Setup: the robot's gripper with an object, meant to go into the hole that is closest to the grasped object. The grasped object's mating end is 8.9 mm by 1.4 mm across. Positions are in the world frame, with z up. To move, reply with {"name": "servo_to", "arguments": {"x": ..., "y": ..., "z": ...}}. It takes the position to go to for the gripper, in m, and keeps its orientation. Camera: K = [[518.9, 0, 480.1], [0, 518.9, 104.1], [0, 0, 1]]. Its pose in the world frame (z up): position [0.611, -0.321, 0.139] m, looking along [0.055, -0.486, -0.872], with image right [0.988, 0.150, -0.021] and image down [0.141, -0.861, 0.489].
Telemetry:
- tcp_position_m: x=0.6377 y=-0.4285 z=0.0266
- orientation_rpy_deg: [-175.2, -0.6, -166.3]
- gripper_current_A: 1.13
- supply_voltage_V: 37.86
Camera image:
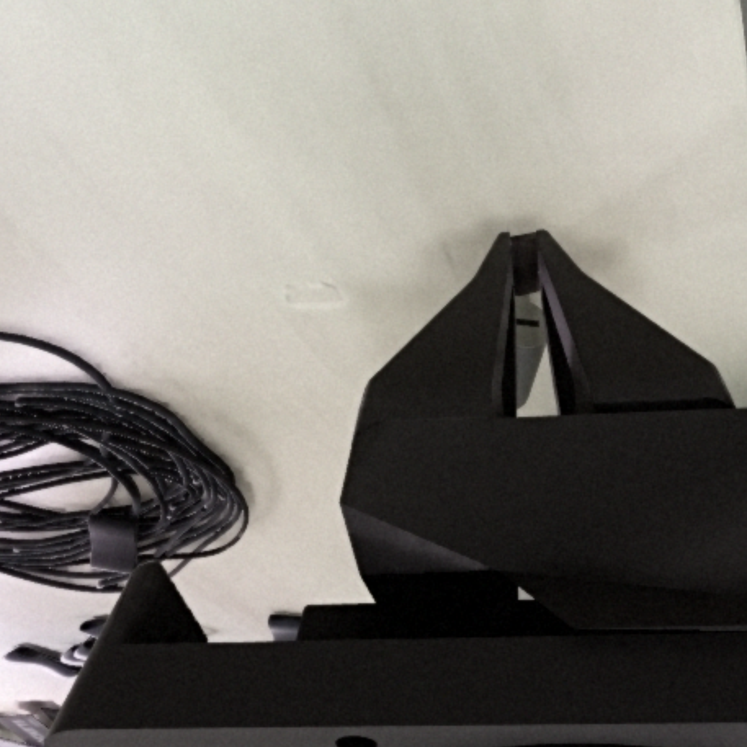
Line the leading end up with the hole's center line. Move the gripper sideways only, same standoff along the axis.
{"name": "servo_to", "arguments": {"x": 0.6398, "y": -0.4285, "z": 0.0242}}
